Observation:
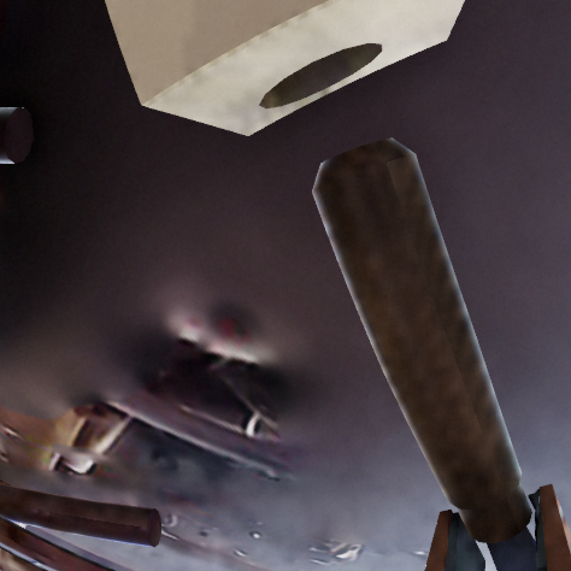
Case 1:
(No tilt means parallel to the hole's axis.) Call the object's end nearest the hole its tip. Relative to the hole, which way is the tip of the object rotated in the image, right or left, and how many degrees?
Right, 7 degrees
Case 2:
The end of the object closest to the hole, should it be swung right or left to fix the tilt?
It should be swung left.
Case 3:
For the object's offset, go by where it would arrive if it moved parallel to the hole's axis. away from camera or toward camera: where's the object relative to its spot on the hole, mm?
away from camera, 13 mm
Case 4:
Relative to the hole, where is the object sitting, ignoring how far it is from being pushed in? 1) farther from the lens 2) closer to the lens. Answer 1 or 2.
1
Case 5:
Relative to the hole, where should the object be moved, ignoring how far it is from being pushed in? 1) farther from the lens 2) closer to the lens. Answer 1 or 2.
2
